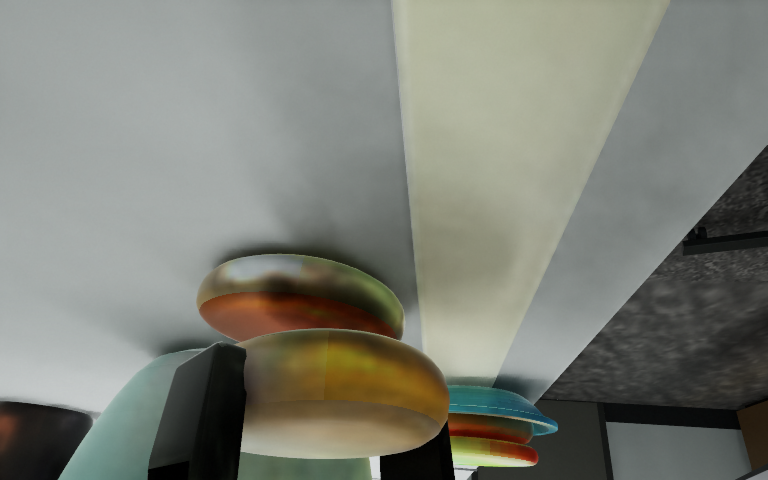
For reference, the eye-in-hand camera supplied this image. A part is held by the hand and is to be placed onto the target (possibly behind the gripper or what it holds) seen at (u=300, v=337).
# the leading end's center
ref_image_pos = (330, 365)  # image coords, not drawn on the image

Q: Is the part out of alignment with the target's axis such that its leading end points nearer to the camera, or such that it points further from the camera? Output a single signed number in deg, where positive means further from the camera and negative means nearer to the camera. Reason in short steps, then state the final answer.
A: If it were straight, the part would be seen about 76° from end-on
It's seen about 71° from end-on
Its tail end leans 76 - 71 = 5° nearer to the camera, so its leading end points further from the camera
So: +5
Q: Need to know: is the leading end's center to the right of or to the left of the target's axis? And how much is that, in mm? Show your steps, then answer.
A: Leading end at (330, 365), target at (300, 337)
Gap along the axis ≈ 13.5 mm
Pushed straight on, it lands at (336, 316)
Its miss has a component of 32.2 px to the right
Scale that way ≈ 3.36 px/mm
Offset = 32.2 / 3.36 = 9.6 mm
So: Right, 9.6 mm
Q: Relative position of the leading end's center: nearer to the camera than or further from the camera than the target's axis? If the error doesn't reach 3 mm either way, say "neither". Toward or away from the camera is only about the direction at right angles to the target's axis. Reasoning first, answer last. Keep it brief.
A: Leading end at (330, 365), target at (300, 337)
Gap along the axis ≈ 13.5 mm
Pushed straight on, it lands at (336, 316)
Its miss has a component of 25.0 px nearer to the camera
Scale that way ≈ 1.03 px/mm
Offset = 25.0 / 1.03 = 24.3 mm
So: Nearer
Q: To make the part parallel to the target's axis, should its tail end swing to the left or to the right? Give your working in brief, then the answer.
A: Leading end at (330, 365)
10 mm back along its center line: (328, 403)
If it were straight, that would be at (324, 404)
The difference has a component of 3.4 px to the right
At about 3.96 px/mm, that's 3.4 / 3.96 = 0.9 mm
Its tail end leans asin(0.9 / 10) = 5° that way, so its leading end points to the left
So: Left
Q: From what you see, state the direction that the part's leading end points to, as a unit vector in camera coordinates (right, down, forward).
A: [-0.02, -0.83, 0.56]
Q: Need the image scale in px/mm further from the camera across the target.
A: 0.9
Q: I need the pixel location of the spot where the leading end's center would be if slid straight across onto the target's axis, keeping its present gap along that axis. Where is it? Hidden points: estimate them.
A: (293, 379)
